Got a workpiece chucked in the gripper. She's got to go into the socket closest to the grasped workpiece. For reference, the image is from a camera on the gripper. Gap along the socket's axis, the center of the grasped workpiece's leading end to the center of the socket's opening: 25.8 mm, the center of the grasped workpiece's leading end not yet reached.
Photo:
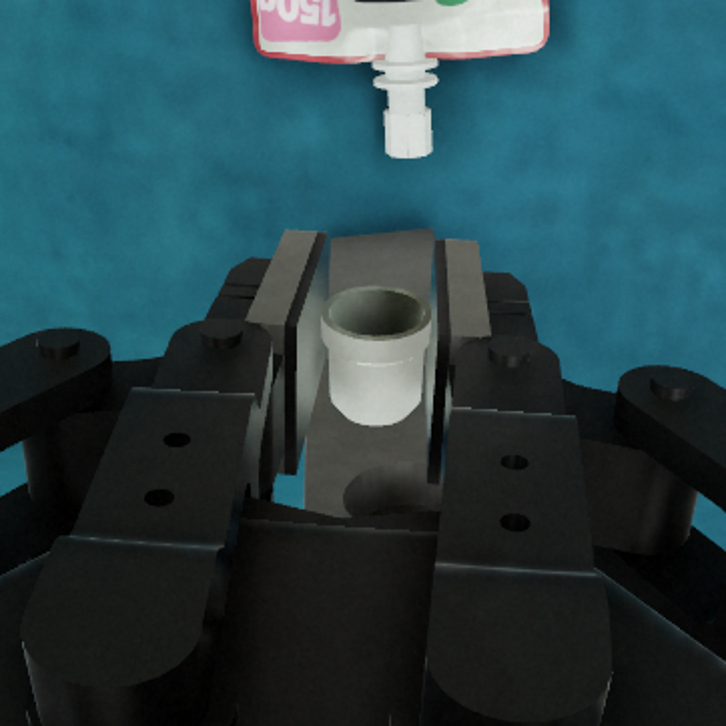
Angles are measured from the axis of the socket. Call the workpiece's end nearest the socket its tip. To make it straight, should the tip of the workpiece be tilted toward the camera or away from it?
The tip should be tilted 4° toward the camera.

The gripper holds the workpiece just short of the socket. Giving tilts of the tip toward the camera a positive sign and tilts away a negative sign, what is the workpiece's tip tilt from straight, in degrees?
-4°

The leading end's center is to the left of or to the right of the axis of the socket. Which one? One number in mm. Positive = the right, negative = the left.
-2.5

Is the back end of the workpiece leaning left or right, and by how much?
Right, 6°

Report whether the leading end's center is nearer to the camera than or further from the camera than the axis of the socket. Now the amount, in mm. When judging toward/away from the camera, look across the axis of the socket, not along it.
11.2 mm nearer

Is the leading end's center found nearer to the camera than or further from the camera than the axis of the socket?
nearer
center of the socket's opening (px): (399, 493)
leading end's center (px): (375, 404)
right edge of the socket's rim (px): (457, 487)
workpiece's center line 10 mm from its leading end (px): (376, 350)
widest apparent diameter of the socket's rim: 114 px
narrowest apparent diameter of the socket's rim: 66 px
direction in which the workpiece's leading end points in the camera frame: [-0.03, 0.92, 0.38]
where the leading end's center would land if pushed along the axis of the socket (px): (389, 532)
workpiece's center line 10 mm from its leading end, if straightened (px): (369, 348)
